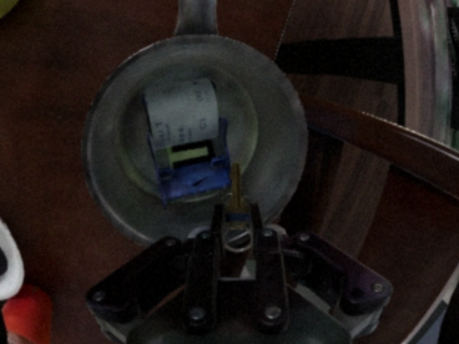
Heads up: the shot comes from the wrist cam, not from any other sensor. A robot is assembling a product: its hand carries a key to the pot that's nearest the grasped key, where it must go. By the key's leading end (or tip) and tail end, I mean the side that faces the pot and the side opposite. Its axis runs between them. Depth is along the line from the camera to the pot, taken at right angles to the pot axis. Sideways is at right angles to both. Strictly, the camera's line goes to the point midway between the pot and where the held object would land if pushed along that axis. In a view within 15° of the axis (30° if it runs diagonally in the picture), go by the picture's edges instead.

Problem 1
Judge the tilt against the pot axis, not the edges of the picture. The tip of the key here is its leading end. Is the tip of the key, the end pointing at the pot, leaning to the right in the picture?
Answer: Yes
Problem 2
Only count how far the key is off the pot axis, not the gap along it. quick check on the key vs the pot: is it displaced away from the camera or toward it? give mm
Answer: away from the camera, 52.7 mm
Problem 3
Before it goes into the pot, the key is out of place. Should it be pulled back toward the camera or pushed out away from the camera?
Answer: Pulled back
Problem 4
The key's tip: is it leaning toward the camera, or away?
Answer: away
